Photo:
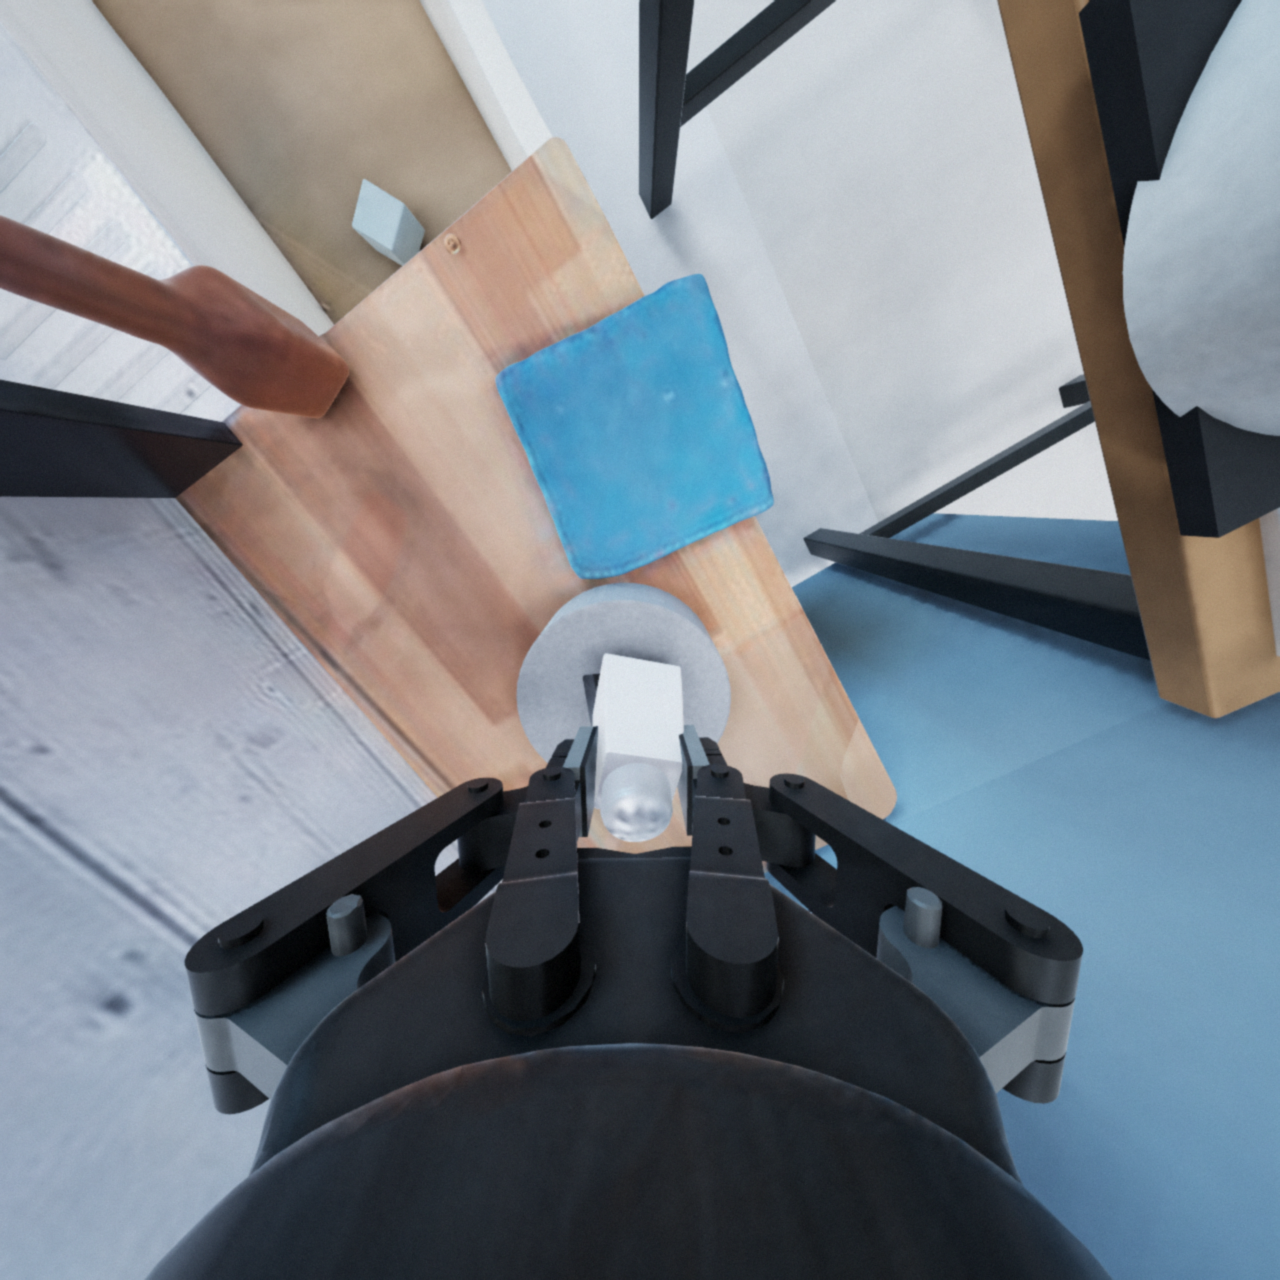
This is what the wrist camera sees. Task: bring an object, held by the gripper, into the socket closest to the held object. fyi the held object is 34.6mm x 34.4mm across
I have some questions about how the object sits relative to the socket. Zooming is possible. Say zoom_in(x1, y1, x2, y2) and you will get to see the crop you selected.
zoom_in(420, 560, 780, 920)
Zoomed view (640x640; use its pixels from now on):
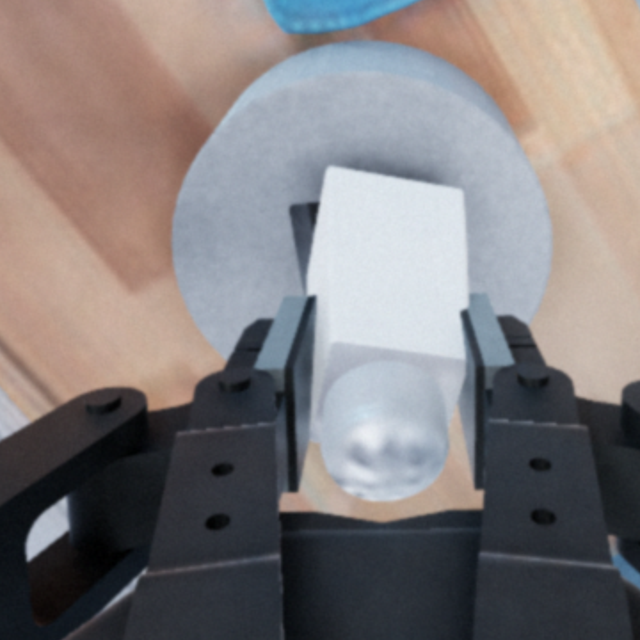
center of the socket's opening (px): (362, 257)
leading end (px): (382, 234)
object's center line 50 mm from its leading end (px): (382, 374)
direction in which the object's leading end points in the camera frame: [-0.01, -0.43, 0.90]
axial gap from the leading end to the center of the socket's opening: 10.0 mm
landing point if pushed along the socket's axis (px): (383, 218)
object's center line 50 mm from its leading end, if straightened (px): (381, 350)

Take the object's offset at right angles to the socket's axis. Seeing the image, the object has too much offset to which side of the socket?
The right

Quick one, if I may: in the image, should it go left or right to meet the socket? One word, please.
left

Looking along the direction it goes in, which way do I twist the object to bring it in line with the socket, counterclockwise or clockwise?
Twist it 18° counterclockwise.

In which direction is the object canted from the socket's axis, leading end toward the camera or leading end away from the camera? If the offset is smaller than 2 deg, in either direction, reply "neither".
toward

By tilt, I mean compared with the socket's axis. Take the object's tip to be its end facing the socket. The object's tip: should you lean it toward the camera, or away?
away

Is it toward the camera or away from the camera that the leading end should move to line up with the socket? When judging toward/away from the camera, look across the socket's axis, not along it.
away

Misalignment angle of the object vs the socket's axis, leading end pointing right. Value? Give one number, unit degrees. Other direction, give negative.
-1

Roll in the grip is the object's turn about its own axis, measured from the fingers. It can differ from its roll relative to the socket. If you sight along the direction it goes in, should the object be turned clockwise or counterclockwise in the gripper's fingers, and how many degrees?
Counterclockwise, 12 degrees

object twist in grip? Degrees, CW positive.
+12°
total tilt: 7 deg
